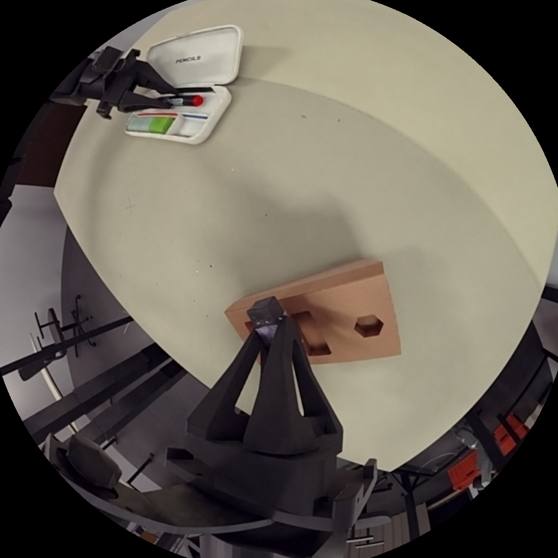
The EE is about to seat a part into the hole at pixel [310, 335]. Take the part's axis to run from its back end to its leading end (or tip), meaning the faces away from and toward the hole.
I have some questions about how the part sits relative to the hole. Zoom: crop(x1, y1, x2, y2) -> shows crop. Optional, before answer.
crop(180, 230, 370, 420)
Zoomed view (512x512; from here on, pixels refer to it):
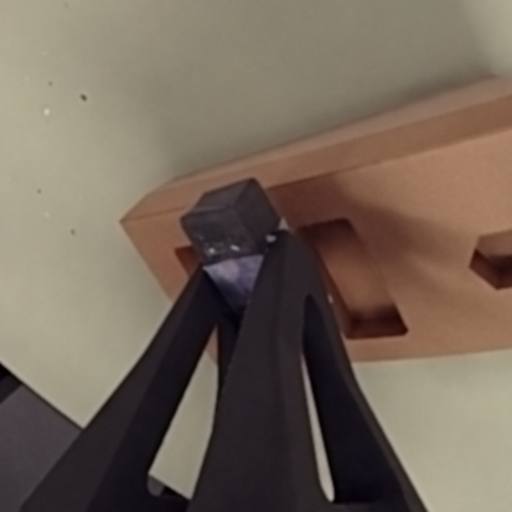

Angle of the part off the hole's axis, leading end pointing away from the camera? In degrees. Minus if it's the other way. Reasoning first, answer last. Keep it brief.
Leading end at [269, 249]
10 mm back along its center line: [256, 275]
If it were straight, that would be at [252, 276]
The difference has a component of 1.7 px toward the camera
At about 2.82 px/mm, that's 1.7 / 2.82 = 0.6 mm
Its back end leans asin(0.6 / 10) = 3° that way, so its leading end points away from the camera
Answer: 3

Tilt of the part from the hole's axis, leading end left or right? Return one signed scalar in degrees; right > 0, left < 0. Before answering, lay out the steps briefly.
Leading end at [269, 249]
10 mm back along its center line: [256, 275]
If it were straight, that would be at [252, 276]
The difference has a component of 3.4 px right
At about 4.34 px/mm, that's 3.4 / 4.34 = 0.8 mm
Its back end leans asin(0.8 / 10) = 5° that way, so its leading end points left
Answer: -5

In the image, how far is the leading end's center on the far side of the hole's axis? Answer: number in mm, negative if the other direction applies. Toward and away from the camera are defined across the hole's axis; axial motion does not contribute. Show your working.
Leading end at [269, 249], hole at [350, 285]
Gap along the axis ≈ 14.6 mm
Pushed straight in, it lands at [291, 215]
Its miss has a component of 35.0 px toward the camera
Scale that way ≈ 2.67 px/mm
Offset = 35.0 / 2.67 = 13.1 mm
Answer: -13.1

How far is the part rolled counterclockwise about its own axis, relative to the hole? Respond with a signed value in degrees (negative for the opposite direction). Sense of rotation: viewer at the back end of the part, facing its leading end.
0

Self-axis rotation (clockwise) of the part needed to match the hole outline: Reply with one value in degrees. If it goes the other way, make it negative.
0
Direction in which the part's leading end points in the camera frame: [0.30, -0.43, 0.85]
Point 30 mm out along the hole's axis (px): [314, 366]
